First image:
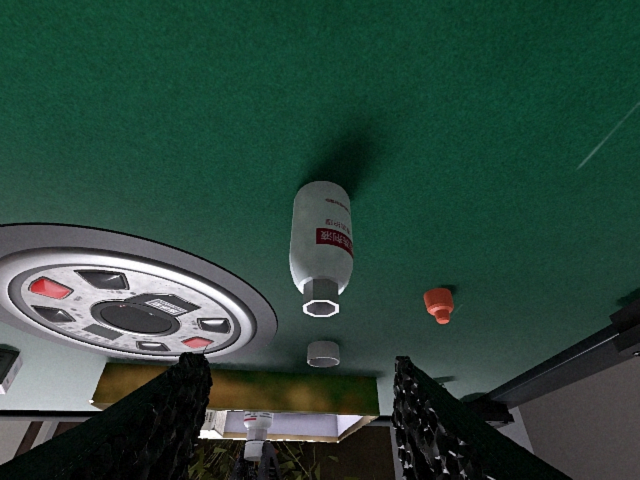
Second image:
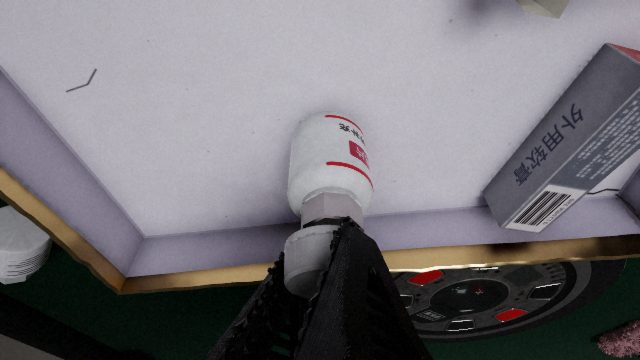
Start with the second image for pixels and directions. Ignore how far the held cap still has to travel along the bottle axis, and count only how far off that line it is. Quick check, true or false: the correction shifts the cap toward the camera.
True

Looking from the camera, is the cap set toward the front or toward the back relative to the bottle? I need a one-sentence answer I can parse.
It is set toward the back.

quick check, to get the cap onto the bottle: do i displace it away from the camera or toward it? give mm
toward the camera, 1.8 mm

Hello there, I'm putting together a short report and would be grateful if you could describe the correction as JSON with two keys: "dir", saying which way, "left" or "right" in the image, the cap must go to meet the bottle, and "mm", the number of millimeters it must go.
{"dir": "right", "mm": 2.6}

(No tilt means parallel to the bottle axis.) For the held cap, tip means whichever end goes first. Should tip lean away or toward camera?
away

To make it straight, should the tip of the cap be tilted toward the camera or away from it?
The tip should be tilted 6° away from the camera.

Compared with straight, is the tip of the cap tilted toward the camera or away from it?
The tip is tilted 6° toward the camera.
